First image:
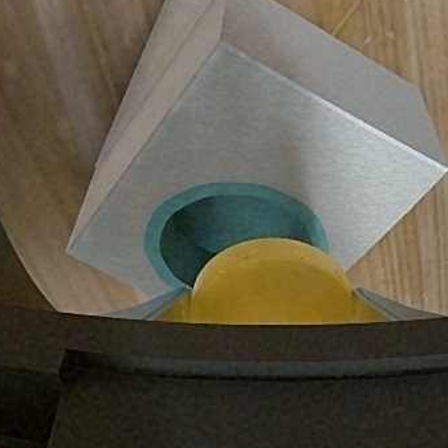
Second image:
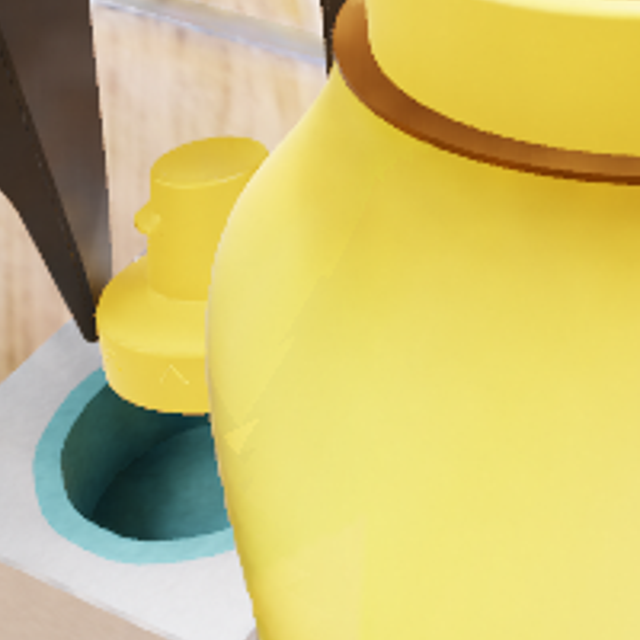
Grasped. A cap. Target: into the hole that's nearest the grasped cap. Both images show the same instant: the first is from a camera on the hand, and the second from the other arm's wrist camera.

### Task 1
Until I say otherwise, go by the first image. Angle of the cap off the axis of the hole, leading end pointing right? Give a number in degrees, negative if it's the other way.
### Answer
0.2

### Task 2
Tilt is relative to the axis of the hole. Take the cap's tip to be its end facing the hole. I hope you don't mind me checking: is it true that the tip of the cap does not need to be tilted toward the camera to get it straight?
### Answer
No

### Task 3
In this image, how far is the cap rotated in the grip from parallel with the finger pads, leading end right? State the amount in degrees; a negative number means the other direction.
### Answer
-0.1
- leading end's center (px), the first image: (272, 302)
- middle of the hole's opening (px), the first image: (235, 251)
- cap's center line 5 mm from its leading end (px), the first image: (272, 314)
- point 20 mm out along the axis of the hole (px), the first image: (232, 305)
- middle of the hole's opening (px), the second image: (194, 435)
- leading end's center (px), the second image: (237, 340)
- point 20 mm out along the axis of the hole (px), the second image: (171, 339)
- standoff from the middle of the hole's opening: 18.7 mm
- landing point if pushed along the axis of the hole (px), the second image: (256, 429)
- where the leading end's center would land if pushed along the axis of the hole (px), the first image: (272, 252)
